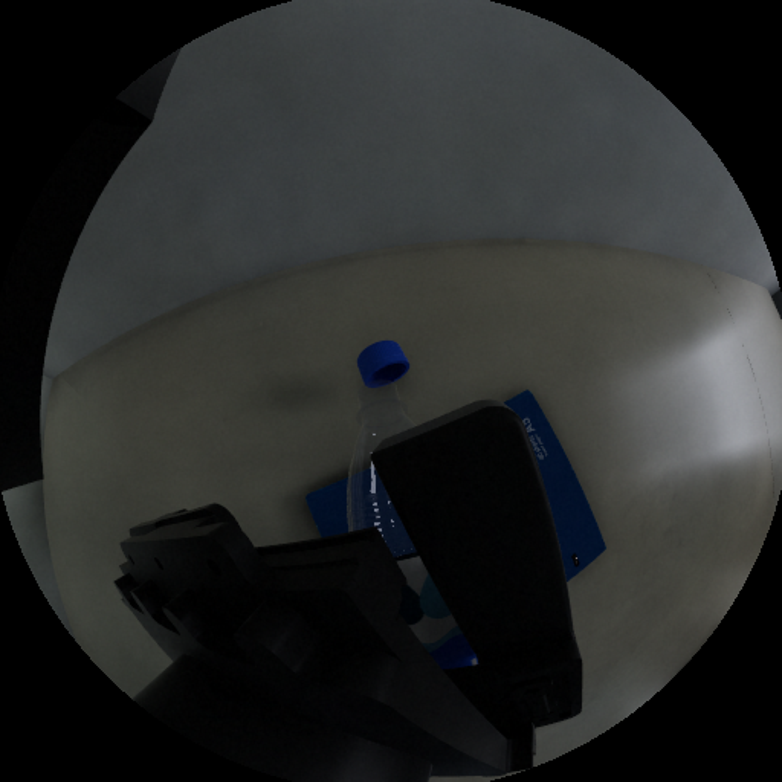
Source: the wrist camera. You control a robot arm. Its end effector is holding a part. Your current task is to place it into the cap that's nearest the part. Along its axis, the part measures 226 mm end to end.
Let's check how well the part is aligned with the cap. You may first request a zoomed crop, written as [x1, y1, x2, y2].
[300, 320, 460, 480]
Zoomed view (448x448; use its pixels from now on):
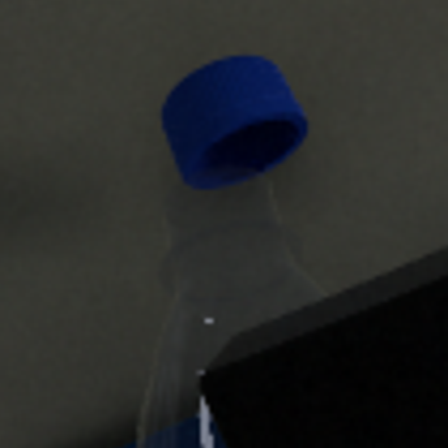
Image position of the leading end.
x=216, y=200
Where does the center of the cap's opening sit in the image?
x=246, y=152
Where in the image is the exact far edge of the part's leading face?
x=228, y=228
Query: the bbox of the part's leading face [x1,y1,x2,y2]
[161, 165, 270, 231]
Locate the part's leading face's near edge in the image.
x=203, y=169
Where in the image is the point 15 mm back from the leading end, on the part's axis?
x=230, y=257
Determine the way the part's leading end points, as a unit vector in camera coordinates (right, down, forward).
[-0.22, -0.81, 0.55]
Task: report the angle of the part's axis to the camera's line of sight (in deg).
56
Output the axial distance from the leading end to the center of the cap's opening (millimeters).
7.2
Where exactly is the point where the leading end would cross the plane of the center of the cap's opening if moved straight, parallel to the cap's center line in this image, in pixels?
x=205, y=173
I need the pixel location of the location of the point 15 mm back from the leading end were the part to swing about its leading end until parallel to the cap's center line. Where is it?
x=242, y=259
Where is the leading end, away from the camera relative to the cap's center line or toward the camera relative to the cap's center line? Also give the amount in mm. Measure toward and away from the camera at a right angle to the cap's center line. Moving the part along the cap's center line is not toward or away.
Hard to tell from this view: probably between 1.0 mm toward and 9.0 mm away. I'd look again from closer, or from another side.
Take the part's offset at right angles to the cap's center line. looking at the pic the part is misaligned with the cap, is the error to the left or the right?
to the left
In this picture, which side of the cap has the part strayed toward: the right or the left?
It has strayed toward the left.
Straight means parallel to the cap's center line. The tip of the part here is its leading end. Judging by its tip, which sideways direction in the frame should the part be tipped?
Left
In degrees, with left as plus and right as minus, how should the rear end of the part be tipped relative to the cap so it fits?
-8°
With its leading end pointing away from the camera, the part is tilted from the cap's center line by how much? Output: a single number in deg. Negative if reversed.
13
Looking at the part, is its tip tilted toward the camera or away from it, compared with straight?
away
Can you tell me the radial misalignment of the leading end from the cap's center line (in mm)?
10.5
